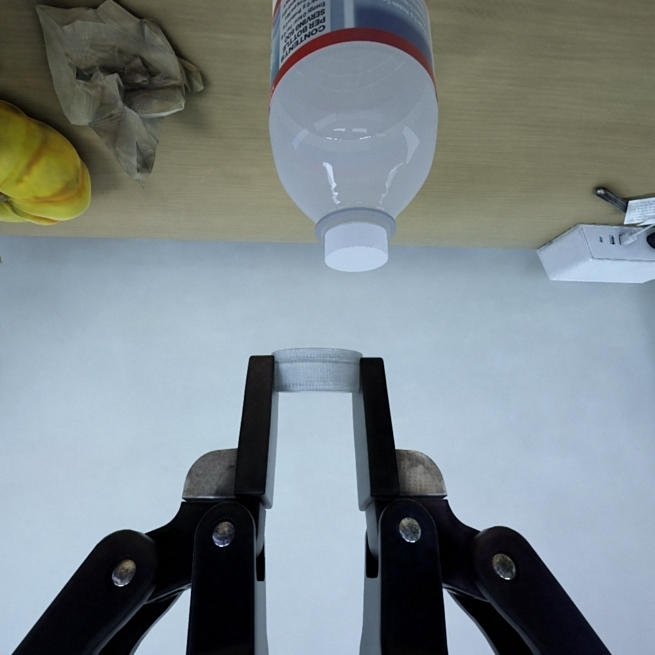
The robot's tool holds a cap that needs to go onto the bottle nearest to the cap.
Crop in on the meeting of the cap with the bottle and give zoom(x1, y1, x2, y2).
zoom(190, 160, 460, 430)
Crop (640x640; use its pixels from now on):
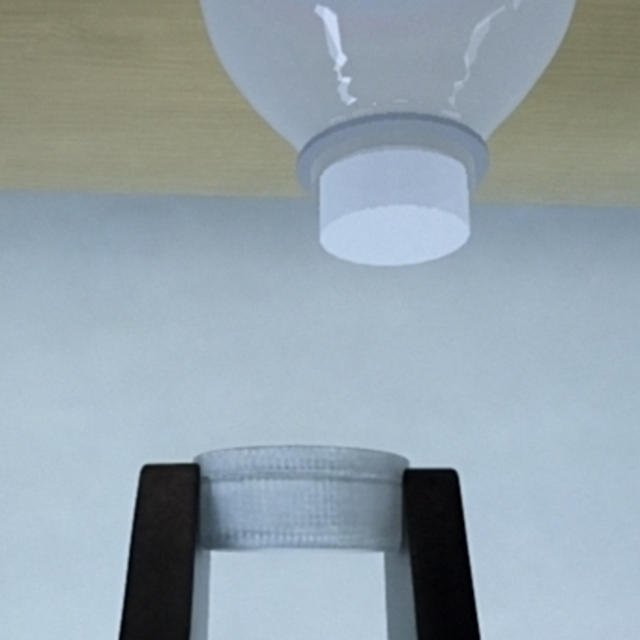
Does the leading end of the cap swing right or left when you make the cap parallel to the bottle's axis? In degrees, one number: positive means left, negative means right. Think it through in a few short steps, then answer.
Leading end at (301, 461)
10 mm back along its center line: (300, 538)
If it were straight, that would be at (302, 538)
The difference has a component of 1.3 px left
At about 7.82 px/mm, that's 1.3 / 7.82 = 0.2 mm
Its back end leans asin(0.2 / 10) = 1° that way, so its leading end points right
=> 1
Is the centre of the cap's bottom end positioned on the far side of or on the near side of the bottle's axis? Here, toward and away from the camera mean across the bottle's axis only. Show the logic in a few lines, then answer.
Leading end at (301, 461), bottle at (394, 238)
Gap along the axis ≈ 34.4 mm
Pushed straight on, it lands at (300, 216)
Its miss has a component of 24.8 px to the near side
Scale that way ≈ 2.91 px/mm
Offset = 24.8 / 2.91 = 8.5 mm
=> Near side
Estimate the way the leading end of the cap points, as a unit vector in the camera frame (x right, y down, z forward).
[0.00, -0.98, 0.21]
